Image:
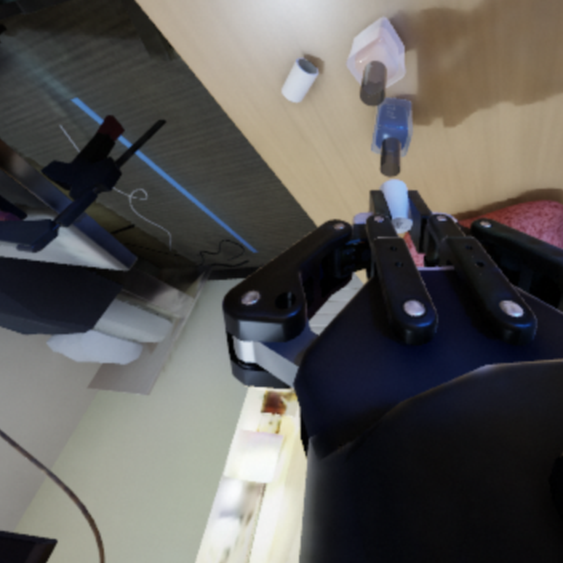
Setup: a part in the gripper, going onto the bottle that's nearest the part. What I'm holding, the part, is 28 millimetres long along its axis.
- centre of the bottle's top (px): [390, 170]
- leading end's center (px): [392, 188]
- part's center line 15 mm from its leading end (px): [396, 208]
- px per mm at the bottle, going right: 1.6
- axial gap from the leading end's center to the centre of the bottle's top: 8.4 mm
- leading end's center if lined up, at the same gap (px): [389, 179]
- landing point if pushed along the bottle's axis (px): [393, 179]

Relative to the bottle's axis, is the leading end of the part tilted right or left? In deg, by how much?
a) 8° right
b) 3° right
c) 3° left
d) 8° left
d

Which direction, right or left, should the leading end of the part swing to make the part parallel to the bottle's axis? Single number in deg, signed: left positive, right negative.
-8

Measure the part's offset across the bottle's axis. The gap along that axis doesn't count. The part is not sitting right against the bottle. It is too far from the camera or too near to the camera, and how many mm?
Too far from the camera, by 8.3 mm.

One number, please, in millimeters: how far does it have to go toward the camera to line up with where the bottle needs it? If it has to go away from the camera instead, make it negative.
+8.3 mm

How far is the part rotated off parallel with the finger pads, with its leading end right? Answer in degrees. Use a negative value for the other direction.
0
